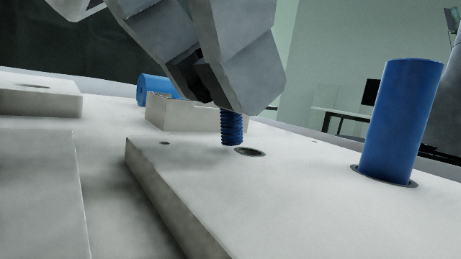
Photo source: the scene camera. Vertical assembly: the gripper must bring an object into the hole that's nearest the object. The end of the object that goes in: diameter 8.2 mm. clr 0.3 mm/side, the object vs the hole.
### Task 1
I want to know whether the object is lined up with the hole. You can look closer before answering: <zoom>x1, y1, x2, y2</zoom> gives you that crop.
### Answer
<zoom>190, 70, 300, 180</zoom>
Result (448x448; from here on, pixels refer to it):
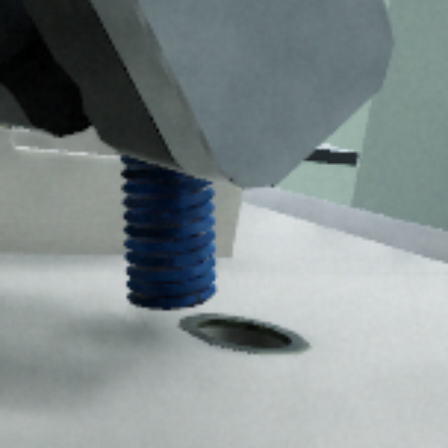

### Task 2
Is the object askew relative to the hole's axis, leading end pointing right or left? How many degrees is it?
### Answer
Right, 10.3°

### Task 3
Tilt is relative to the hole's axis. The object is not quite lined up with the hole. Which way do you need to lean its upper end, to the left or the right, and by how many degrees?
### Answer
To the right, 10.3°

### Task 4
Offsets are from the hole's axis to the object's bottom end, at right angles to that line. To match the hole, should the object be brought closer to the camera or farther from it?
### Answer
Farther

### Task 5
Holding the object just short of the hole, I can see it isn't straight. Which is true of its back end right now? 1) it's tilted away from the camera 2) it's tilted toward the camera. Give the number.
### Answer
2
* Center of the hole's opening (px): (244, 333)
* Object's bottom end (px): (171, 294)
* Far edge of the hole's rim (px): (244, 321)
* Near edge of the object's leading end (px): (168, 311)
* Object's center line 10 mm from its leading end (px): (167, 187)
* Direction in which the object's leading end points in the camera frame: [0.03, 0.96, 0.28]
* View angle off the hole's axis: 75.7°
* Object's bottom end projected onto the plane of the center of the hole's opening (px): (166, 326)
